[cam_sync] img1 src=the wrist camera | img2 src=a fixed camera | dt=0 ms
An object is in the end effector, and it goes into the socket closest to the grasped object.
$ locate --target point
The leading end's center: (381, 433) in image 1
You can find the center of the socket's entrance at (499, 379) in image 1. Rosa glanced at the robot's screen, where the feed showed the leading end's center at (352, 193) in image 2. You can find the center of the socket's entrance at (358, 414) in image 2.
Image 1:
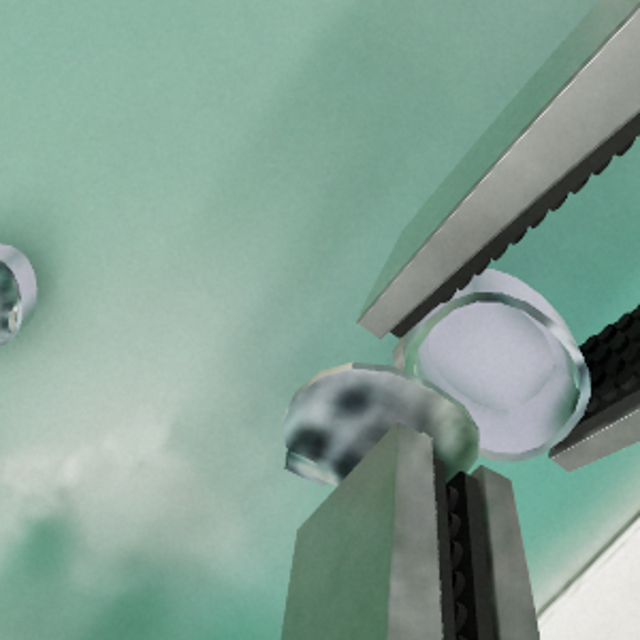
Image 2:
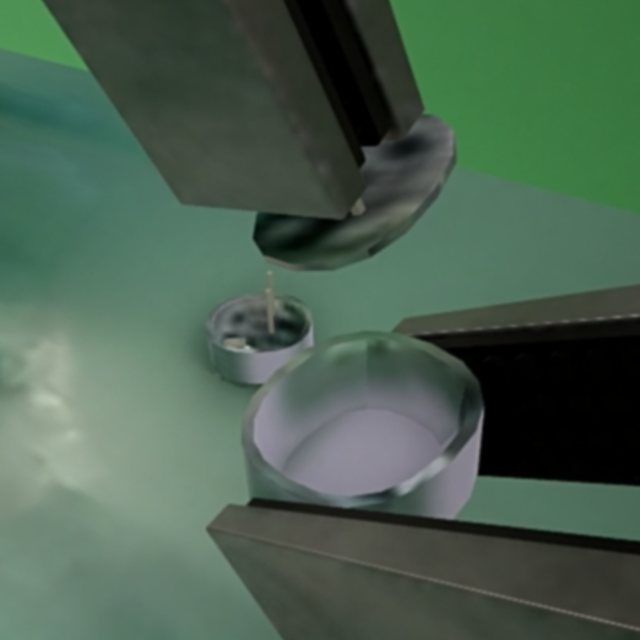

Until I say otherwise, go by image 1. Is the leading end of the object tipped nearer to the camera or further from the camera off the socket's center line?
Nearer
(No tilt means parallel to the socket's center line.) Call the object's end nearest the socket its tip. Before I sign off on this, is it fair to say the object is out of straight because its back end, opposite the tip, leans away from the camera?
Yes
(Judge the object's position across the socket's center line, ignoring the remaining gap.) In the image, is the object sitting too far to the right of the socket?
No
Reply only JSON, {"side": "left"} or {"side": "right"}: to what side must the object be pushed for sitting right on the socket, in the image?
{"side": "right"}
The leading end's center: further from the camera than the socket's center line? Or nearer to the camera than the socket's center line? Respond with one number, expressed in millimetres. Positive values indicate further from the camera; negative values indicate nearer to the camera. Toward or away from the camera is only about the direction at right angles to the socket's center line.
-3.0
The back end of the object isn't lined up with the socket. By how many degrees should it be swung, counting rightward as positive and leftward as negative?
+2.9°
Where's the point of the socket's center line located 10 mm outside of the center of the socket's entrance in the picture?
(508, 408)
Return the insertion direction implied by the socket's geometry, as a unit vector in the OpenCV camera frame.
[0.02, -0.53, 0.85]
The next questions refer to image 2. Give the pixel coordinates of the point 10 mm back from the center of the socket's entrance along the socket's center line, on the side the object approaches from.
(357, 353)
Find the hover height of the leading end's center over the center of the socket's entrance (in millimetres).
19.1
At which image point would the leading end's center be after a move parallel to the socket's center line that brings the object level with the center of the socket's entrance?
(354, 315)
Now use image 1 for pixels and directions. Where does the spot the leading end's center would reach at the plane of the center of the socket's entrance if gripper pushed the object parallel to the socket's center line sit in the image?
(383, 374)
